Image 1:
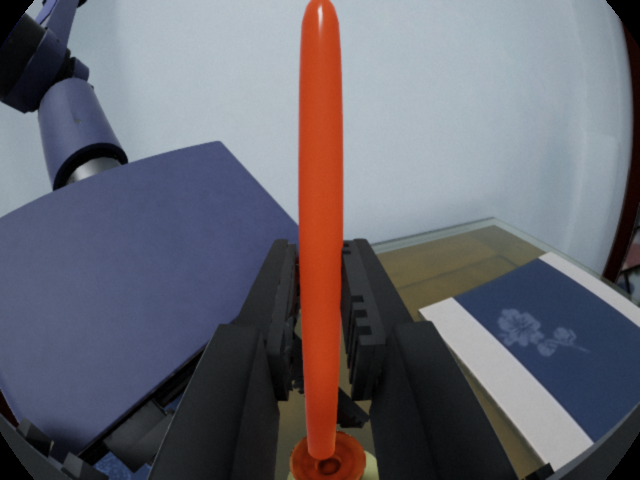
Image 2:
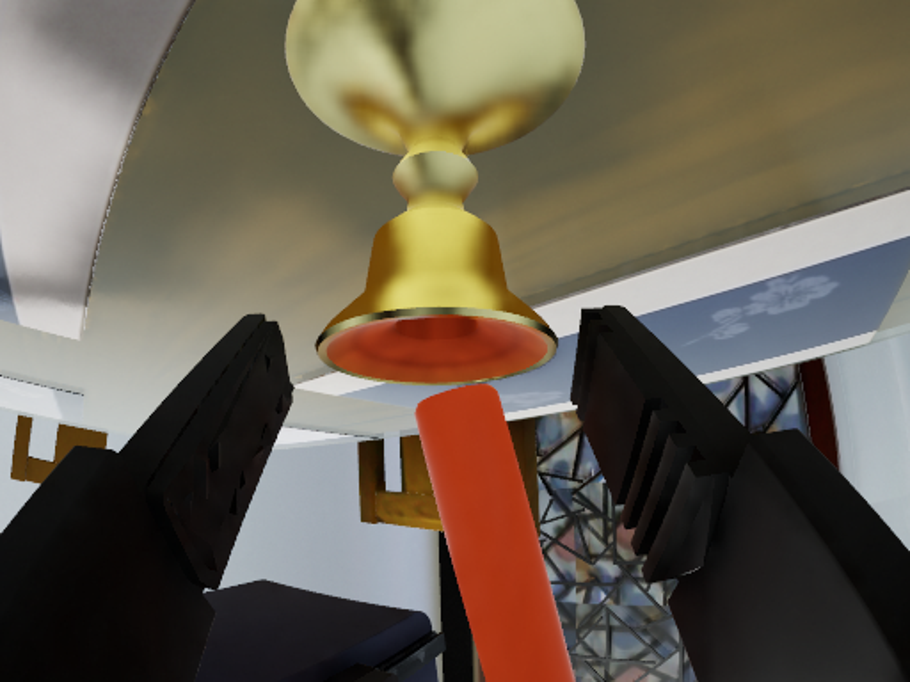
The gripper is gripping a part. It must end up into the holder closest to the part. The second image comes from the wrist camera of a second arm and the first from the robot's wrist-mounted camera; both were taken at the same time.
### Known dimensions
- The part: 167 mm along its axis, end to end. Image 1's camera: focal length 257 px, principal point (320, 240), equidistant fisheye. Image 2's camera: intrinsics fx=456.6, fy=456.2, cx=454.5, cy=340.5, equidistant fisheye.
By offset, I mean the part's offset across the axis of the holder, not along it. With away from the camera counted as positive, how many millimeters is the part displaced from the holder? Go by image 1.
4 mm
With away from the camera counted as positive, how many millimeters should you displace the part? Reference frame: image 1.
-4 mm
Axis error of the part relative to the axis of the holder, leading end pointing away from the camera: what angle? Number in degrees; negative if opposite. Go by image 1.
-9
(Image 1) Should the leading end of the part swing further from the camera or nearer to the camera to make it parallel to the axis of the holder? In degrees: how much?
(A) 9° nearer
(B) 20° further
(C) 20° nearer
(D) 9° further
D
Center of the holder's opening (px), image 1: (327, 460)
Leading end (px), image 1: (321, 450)
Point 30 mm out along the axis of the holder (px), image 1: (319, 440)
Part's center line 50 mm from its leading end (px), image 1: (321, 375)
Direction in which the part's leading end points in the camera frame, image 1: [0.00, 0.97, 0.23]
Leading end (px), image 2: (454, 396)
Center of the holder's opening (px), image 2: (437, 358)
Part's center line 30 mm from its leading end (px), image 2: (512, 612)
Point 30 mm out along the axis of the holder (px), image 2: (441, 569)
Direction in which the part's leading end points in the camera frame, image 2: [-0.25, -0.92, 0.31]
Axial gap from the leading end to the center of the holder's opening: 6 mm
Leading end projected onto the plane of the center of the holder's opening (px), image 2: (453, 351)
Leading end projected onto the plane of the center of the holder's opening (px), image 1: (322, 454)
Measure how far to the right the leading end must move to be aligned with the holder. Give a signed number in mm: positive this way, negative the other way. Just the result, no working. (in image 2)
-2
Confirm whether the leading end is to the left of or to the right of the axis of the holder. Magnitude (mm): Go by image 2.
Right, 2 mm
